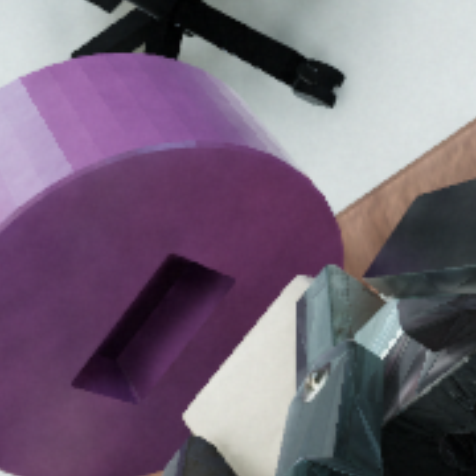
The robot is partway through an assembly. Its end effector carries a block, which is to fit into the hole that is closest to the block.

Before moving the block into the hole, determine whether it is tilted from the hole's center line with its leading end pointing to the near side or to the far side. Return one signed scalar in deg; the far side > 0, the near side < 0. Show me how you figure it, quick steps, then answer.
If it were straight, the block would be seen about 50° from end-on
It's seen about 63° from end-on
Its rear end leans 63 - 50 = 13° to the far side, so its leading end points to the near side
Final answer: -13
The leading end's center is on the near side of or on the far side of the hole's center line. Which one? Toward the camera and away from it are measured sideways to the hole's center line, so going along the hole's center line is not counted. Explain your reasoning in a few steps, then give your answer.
Leading end at (262, 349), hole at (153, 332)
Gap along the axis ≈ 27.7 mm
Pushed straight in, it lands at (194, 246)
Its miss has a component of 52.3 px to the near side
Scale that way ≈ 4.08 px/mm
Offset = 52.3 / 4.08 = 12.8 mm
Final answer: Near side
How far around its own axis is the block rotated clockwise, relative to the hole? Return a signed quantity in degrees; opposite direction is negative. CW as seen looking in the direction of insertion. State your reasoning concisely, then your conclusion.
Across its leading end, its midline runs from (206, 418) to (322, 277)
Matched to the hole, that would run from (207, 418) to (321, 277)
So it's rolled about 1° clockwise
Final answer: 1
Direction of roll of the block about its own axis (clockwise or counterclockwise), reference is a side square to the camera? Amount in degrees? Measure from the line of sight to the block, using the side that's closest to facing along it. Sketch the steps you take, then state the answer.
Across its leading end, its midline runs from (206, 418) to (322, 277)
Square to the camera, that would run from (190, 412) to (334, 286)
So it's rolled about 21° counterclockwise
Final answer: 21° counterclockwise
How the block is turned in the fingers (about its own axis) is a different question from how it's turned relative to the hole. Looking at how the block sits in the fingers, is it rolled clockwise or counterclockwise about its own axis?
Clockwise
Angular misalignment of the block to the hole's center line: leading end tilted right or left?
Left
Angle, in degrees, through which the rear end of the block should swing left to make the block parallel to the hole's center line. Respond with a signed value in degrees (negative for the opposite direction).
7
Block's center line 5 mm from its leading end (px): (281, 371)
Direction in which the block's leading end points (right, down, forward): [-0.60, -0.66, 0.45]
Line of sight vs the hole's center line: 46°
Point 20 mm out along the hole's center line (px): (196, 407)
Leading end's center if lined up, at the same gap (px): (214, 439)
